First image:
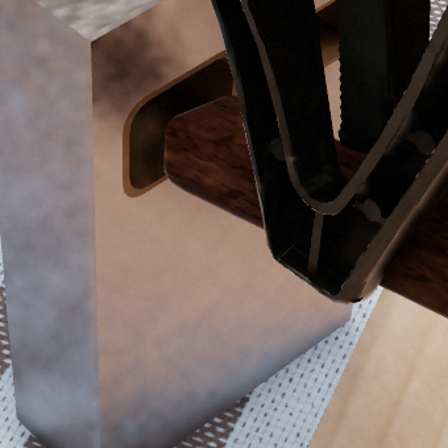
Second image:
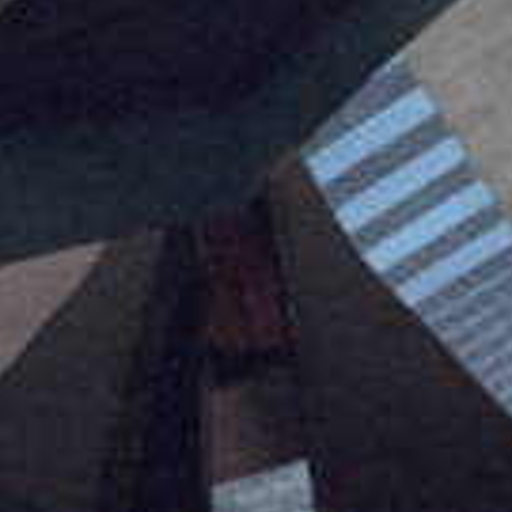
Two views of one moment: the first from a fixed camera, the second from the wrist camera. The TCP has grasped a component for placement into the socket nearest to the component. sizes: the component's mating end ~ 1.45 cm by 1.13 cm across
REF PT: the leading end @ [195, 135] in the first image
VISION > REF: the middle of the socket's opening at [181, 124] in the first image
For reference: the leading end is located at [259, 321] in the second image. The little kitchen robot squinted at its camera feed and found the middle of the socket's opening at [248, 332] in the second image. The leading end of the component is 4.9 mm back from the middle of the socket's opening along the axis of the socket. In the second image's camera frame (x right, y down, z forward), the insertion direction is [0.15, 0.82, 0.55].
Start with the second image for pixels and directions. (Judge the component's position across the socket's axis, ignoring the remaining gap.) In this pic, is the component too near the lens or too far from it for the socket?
Too near

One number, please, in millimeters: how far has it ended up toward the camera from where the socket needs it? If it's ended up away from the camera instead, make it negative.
+2 mm

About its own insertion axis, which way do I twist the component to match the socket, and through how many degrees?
Counterclockwise, through 12 degrees.

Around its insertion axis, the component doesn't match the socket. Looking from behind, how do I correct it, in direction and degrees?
Counter-clockwise by 12°

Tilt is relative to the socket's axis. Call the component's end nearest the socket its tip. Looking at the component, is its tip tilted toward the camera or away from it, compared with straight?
away
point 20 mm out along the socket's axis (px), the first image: [280, 196]
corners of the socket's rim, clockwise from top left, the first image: [129, 112], [235, 48], [229, 135], [129, 197]
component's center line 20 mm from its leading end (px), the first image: [302, 184]
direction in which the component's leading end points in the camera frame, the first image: [-0.62, -0.39, 0.68]
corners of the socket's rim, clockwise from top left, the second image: [181, 312], [290, 279], [320, 354], [200, 391]
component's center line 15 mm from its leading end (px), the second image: [247, 274]
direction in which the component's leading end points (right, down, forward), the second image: [0.14, 0.69, 0.71]
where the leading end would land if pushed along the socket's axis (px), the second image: [263, 340]
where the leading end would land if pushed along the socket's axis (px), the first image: [171, 117]

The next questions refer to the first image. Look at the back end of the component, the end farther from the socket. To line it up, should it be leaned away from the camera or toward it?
Away

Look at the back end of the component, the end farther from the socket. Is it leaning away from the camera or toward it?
Toward it
